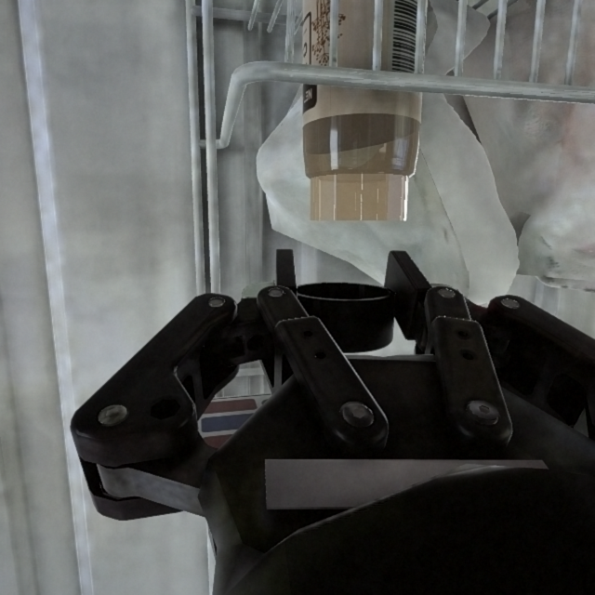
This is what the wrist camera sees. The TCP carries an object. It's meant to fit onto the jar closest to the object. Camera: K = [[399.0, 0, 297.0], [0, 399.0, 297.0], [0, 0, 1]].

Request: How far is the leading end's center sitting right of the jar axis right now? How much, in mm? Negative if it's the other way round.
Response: -5.4
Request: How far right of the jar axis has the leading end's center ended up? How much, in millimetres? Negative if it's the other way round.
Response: -5.4
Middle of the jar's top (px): (357, 221)
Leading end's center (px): (341, 290)
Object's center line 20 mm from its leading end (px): (340, 336)
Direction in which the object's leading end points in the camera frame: [0.01, -0.98, -0.19]
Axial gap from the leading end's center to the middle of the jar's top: 28.2 mm
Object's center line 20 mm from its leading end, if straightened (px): (340, 336)
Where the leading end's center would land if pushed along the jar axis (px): (343, 221)
